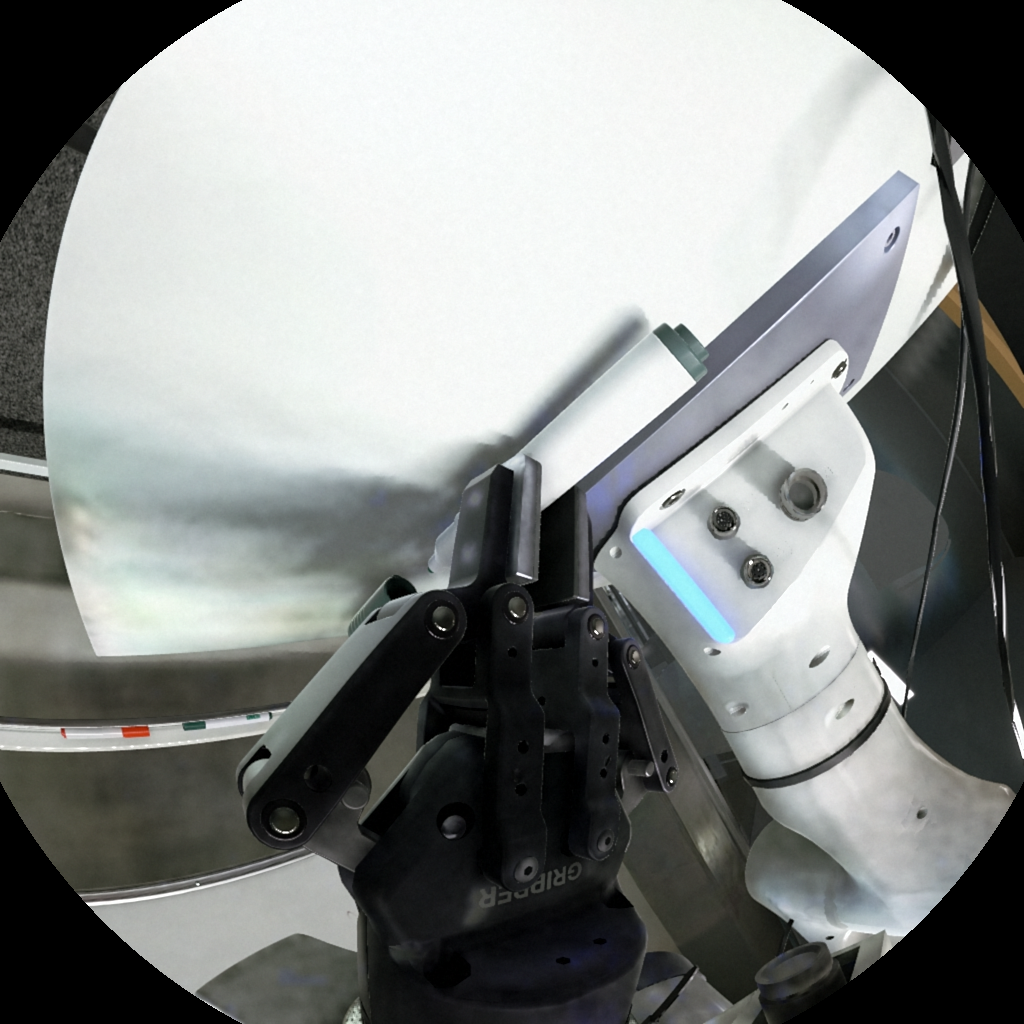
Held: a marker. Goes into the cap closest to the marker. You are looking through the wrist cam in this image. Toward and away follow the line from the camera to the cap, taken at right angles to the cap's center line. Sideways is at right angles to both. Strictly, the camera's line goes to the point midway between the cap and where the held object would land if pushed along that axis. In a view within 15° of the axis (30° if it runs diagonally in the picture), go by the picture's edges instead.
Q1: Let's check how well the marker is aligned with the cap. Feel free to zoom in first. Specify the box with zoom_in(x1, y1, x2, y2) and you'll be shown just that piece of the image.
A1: zoom_in(350, 530, 470, 650)
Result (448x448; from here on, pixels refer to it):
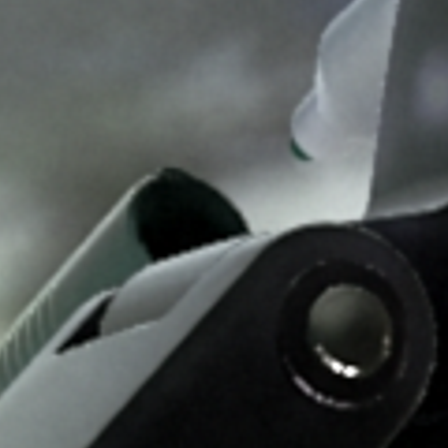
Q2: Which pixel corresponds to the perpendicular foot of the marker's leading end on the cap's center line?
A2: (277, 150)
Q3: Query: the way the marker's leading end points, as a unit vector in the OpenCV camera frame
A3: [-0.64, 0.55, 0.53]
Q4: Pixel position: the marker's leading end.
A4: (299, 151)
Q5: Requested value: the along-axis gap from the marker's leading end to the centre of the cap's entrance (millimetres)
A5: 18.0
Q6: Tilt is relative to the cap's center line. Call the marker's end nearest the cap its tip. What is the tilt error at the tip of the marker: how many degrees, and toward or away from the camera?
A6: 6° away from the camera
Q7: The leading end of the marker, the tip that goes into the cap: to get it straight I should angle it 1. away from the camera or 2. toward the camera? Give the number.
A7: 2
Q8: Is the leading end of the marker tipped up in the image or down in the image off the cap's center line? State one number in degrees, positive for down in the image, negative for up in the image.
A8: -2
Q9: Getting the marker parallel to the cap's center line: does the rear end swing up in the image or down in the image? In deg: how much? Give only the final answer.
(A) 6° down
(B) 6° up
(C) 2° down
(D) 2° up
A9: D
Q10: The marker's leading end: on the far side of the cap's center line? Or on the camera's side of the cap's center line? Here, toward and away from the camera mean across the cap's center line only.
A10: Far side
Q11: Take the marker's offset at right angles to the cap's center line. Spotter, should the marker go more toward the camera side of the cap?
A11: Yes
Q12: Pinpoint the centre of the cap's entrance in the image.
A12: (195, 234)
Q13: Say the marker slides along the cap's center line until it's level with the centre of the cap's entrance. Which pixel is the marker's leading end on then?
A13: (217, 234)
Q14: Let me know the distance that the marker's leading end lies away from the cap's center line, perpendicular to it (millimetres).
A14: 3.0
